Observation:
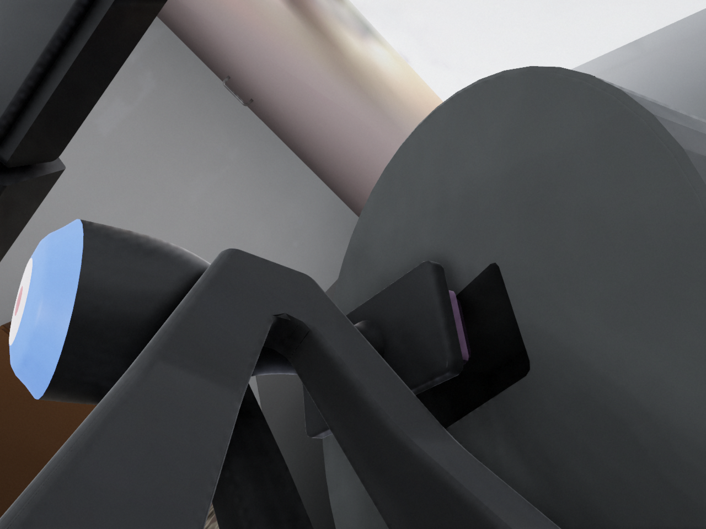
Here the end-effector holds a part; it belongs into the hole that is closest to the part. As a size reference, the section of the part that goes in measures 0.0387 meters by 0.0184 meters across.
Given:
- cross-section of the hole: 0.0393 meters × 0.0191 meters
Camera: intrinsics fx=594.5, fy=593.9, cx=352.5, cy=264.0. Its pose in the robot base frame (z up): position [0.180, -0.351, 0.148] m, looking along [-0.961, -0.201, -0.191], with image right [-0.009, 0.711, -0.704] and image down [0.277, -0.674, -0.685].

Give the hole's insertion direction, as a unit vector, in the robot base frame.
[-0.38, 0.45, -0.81]
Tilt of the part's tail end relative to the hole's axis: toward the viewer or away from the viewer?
Toward
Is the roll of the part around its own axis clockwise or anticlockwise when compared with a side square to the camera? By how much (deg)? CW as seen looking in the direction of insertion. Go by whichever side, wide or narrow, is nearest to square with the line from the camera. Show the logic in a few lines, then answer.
Across its leading end, its midline runs from (395, 329) to (405, 396)
Square to the camera, that would run from (405, 327) to (394, 397)
So it's rolled about 26° anticlockwise
=> 26° anticlockwise
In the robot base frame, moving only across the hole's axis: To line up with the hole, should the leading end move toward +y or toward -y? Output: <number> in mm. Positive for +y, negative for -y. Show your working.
Move toward the bottom of the picture ≈ 0.6 mm, along [0.42, -0.69, -0.58]
Move away from the viewer ≈ -6.5 mm, along [-0.82, -0.56, 0.07]
y: 0.6 × -0.69 + -6.5 × -0.56 = 3.2 mm
=> 3.2
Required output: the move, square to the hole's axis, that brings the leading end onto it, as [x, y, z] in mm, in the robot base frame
[5.6, 3.3, -0.8]
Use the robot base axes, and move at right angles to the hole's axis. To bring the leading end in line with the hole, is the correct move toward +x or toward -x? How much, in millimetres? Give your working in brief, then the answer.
Move toward the bottom of the picture ≈ 0.6 mm, along [0.42, -0.69, -0.58]
Move away from the viewer ≈ -6.5 mm, along [-0.82, -0.56, 0.07]
x: 0.6 × 0.42 + -6.5 × -0.82 = 5.6 mm
=> 5.6 mm +x
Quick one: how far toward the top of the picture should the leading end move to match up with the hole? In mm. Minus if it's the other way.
-0.6
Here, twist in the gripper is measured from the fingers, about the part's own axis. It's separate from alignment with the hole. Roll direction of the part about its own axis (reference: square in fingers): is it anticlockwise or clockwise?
Clockwise
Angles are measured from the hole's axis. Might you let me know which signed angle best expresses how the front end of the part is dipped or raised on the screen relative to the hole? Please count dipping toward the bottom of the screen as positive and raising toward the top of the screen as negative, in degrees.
+3°
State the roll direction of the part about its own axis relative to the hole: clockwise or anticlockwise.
Clockwise
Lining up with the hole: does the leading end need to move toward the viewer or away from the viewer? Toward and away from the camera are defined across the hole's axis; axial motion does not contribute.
Toward
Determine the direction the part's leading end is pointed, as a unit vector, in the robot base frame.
[-0.48, 0.32, -0.82]
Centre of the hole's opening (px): (441, 368)
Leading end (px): (400, 361)
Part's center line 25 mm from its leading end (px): (275, 342)
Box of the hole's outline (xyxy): [379, 258, 533, 461]
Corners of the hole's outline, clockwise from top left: (379, 367), (496, 258), (533, 371), (395, 461)
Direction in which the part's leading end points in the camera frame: [0.81, 0.21, 0.55]
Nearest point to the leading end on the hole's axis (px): (419, 367)
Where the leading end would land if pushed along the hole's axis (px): (420, 363)
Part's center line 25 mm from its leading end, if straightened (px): (265, 349)
